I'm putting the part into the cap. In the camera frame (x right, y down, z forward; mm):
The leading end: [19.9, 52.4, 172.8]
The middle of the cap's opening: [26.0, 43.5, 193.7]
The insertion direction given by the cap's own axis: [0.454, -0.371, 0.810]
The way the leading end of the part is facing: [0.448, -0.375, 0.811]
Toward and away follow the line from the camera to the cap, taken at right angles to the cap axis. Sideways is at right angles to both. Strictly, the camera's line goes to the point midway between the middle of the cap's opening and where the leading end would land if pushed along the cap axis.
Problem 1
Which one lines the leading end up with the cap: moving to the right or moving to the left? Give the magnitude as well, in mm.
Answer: 4.4 mm left
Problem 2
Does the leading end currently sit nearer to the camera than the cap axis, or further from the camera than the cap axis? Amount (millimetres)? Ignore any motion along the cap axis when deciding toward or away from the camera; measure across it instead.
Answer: 2.3 mm nearer
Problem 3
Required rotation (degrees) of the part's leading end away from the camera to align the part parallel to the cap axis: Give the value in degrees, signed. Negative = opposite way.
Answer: 0
